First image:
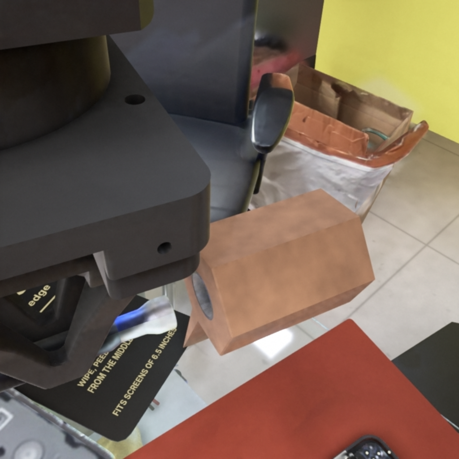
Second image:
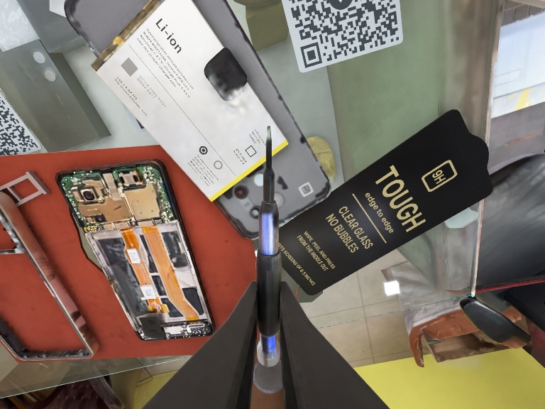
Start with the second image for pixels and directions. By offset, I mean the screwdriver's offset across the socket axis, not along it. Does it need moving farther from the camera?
No.

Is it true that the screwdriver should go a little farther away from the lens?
No
